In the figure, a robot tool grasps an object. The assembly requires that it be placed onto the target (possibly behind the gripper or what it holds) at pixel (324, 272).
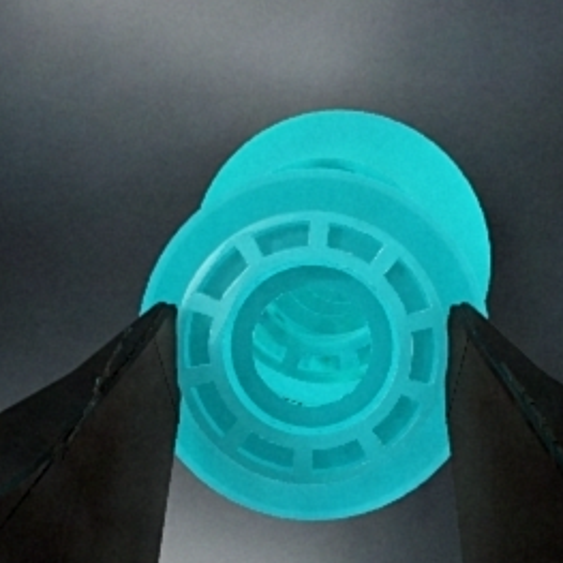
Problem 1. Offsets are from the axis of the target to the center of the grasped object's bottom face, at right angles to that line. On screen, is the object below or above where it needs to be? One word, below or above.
below
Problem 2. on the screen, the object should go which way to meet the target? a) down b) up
b
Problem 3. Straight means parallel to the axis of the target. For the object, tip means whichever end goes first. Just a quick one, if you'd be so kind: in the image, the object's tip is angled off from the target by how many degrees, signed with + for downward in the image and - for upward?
+8°
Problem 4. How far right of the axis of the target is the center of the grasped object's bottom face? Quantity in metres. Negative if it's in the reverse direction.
-0.001
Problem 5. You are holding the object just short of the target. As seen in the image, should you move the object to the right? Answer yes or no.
Yes
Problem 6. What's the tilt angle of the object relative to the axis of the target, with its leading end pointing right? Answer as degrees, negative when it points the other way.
-7
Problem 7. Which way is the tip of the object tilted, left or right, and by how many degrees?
Left, 7 degrees
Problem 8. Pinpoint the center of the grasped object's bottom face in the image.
(313, 344)
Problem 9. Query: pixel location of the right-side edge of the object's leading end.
(488, 347)
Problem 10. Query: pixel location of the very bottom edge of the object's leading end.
(312, 518)
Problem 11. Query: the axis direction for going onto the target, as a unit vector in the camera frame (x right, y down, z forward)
[0.13, -0.14, 0.98]
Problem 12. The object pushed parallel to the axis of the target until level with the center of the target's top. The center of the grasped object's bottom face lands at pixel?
(318, 338)
